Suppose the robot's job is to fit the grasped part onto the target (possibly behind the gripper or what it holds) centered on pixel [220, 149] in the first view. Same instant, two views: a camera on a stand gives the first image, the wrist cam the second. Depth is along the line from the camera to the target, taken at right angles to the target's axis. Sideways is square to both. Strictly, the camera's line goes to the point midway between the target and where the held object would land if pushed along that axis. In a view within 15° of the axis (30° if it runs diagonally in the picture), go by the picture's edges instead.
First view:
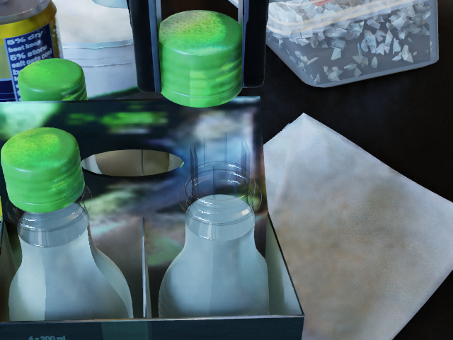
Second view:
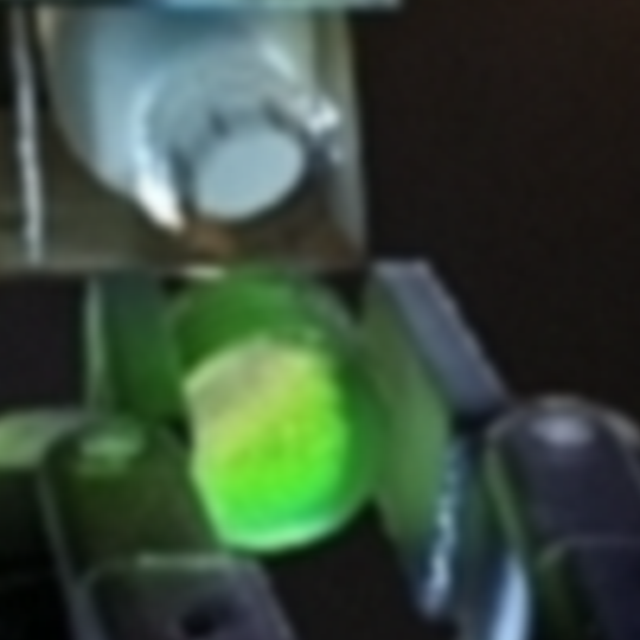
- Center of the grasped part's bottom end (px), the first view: (199, 82)
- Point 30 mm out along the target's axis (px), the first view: (220, 70)
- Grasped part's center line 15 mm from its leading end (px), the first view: (200, 38)
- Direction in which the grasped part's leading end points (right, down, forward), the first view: [-0.03, 0.76, 0.65]
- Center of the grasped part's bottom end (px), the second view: (247, 371)
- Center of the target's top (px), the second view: (262, 199)
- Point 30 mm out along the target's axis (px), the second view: (307, 280)
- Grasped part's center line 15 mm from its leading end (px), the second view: (273, 436)
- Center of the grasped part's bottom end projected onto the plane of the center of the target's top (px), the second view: (209, 272)
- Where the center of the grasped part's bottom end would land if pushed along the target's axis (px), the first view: (201, 167)
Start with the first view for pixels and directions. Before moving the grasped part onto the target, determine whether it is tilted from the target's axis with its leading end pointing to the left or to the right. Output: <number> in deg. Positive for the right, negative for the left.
-1
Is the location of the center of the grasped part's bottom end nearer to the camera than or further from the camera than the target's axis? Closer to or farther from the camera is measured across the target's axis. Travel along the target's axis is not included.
Nearer
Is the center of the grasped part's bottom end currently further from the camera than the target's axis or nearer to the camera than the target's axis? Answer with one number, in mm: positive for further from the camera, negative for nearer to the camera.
-10.1
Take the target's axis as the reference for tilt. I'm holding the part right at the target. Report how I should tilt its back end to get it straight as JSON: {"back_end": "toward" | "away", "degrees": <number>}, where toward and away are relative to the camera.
{"back_end": "away", "degrees": 3}
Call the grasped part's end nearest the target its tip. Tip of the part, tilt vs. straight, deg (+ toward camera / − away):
-3°
